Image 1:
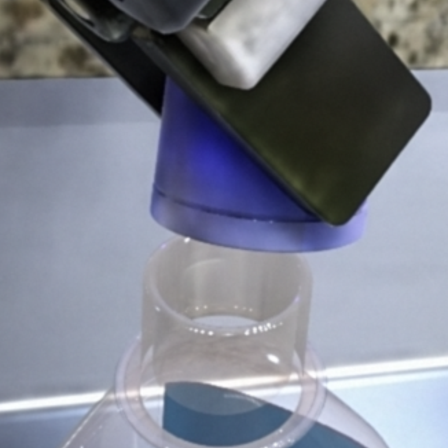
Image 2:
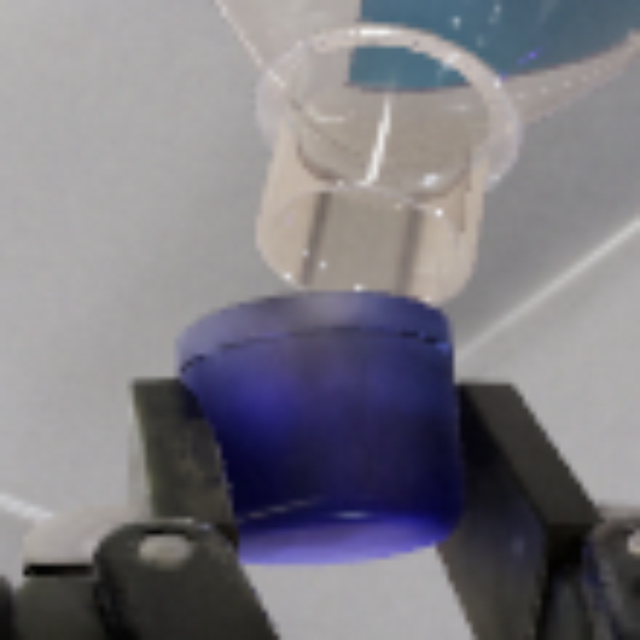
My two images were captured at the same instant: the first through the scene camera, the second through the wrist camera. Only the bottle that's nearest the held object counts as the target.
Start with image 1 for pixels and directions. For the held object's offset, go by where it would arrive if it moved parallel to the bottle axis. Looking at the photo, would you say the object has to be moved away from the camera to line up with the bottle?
Yes
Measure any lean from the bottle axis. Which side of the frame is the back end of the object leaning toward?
Right
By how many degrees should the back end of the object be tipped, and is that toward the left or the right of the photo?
2°, toward the left.
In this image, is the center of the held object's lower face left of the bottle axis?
no
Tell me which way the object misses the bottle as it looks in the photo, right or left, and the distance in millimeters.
Right, 3.7 millimeters
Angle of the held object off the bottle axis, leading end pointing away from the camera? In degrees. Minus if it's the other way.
-20
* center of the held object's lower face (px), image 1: (257, 219)
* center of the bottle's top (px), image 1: (228, 275)
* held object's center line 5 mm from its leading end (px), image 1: (261, 185)
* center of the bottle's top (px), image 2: (364, 249)
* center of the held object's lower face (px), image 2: (313, 336)
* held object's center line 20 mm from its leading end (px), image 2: (325, 514)
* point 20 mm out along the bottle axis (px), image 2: (334, 400)
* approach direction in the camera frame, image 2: [0.28, -0.83, 0.48]
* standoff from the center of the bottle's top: 11.5 mm
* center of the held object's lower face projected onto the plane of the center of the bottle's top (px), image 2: (330, 253)
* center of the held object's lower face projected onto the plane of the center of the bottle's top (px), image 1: (252, 285)
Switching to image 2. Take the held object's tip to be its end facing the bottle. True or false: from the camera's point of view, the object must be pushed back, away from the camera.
False
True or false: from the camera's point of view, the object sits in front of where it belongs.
False
